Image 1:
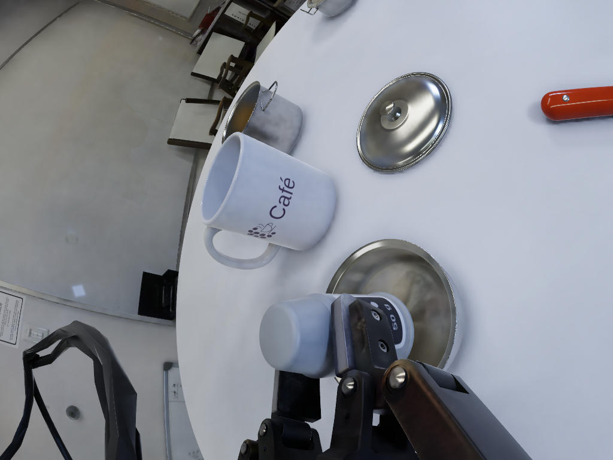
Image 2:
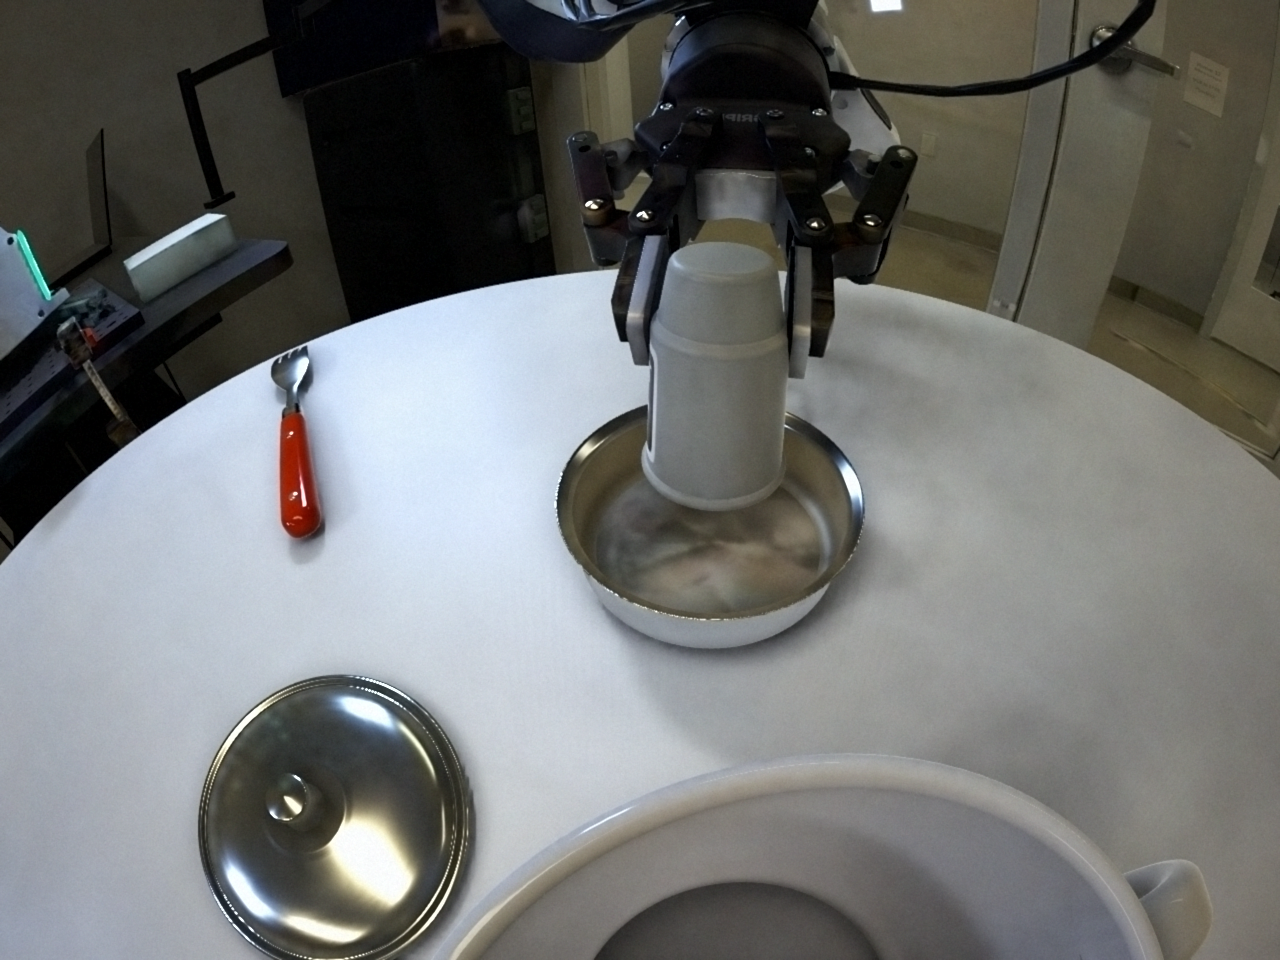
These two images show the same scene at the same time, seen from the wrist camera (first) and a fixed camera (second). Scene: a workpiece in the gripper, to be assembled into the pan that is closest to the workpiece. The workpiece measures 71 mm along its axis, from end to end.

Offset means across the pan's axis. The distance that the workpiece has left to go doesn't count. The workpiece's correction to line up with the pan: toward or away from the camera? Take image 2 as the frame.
Toward
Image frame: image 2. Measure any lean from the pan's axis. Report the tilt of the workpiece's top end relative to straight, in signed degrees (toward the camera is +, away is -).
-2°
